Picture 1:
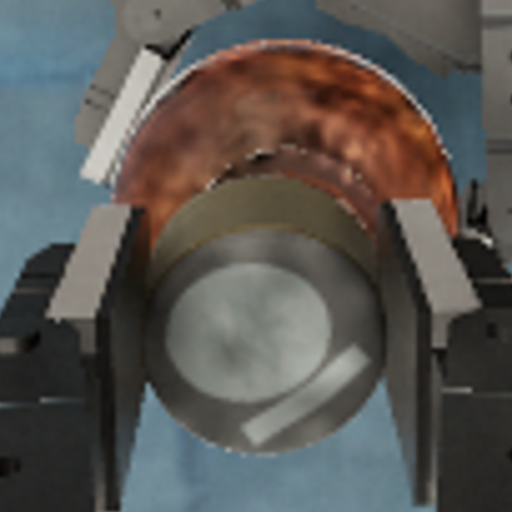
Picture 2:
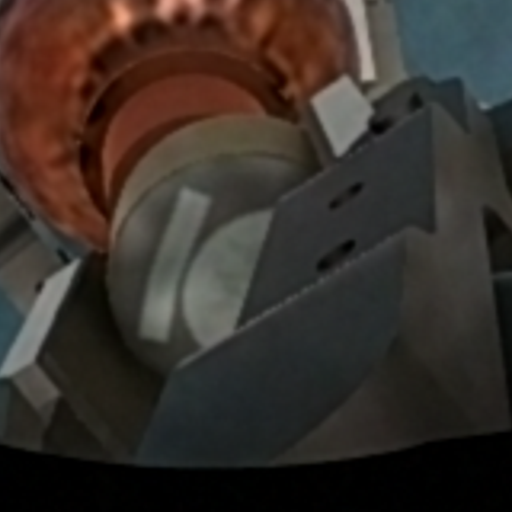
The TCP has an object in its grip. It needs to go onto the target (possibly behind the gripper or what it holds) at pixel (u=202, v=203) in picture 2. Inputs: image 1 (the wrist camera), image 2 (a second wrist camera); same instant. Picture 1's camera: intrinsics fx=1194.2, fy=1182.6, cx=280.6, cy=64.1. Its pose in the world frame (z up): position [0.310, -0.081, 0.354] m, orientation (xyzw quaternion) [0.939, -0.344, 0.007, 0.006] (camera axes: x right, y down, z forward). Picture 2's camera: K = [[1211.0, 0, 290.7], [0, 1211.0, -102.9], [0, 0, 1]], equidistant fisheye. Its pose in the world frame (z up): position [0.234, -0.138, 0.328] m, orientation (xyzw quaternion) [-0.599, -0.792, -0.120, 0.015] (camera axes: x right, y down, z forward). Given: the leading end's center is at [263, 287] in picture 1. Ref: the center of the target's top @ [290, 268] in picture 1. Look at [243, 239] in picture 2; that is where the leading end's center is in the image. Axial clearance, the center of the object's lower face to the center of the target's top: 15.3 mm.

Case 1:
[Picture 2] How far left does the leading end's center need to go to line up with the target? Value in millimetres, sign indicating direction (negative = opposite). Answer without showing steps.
4

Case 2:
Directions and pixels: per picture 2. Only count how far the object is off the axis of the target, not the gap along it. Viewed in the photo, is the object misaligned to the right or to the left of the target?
Right

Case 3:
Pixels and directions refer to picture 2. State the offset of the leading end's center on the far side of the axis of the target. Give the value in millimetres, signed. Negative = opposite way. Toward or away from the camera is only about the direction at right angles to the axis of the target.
-1

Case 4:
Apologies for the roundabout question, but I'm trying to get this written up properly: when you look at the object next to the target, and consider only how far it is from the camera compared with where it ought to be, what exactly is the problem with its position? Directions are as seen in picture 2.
It's too close to the camera

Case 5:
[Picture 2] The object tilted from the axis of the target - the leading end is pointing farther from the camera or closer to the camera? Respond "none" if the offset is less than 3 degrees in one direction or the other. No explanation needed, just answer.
Farther
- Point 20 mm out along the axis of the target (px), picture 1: [293, 296]
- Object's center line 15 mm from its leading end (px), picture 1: [264, 335]
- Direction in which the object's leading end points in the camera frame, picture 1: [-0.03, -0.20, 0.98]
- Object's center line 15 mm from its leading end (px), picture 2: [245, 280]
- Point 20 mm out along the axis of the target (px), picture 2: [219, 273]
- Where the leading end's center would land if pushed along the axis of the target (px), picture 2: [227, 188]
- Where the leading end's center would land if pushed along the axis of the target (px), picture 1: [263, 266]

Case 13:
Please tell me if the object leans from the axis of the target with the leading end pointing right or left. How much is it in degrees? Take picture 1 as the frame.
Left, 1 degree

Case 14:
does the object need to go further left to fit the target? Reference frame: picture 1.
no
